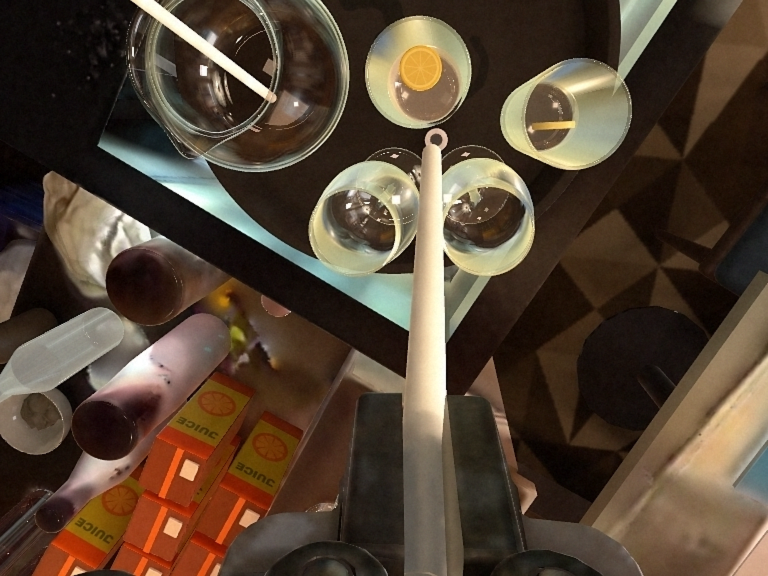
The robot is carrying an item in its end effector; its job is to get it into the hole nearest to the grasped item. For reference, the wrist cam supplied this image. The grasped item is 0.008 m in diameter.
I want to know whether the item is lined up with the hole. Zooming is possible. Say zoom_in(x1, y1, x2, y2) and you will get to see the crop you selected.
zoom_in(380, 90, 480, 190)
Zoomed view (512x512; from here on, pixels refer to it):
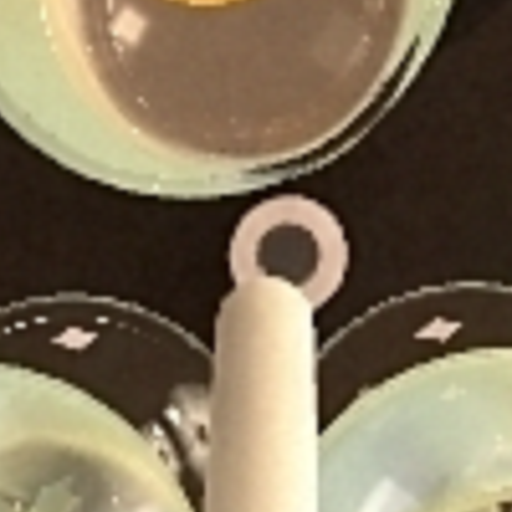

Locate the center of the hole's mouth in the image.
x=287, y=256

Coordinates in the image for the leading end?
x=265, y=324

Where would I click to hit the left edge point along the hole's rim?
x=254, y=256

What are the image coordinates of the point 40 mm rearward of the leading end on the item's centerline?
x=260, y=484

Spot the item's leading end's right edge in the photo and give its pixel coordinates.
x=313, y=324

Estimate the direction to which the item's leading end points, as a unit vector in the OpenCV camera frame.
[0.08, -0.49, 0.87]

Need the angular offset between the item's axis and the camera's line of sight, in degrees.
16°

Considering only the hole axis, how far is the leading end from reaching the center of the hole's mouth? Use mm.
Hard to tell when looking along the axis: probably 178 to 225 mm. A look from the side would help.

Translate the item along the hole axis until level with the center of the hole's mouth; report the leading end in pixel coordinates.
x=283, y=267

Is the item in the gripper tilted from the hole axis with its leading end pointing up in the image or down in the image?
up

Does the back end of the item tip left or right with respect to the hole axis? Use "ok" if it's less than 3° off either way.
ok

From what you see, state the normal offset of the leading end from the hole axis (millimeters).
1.6 mm
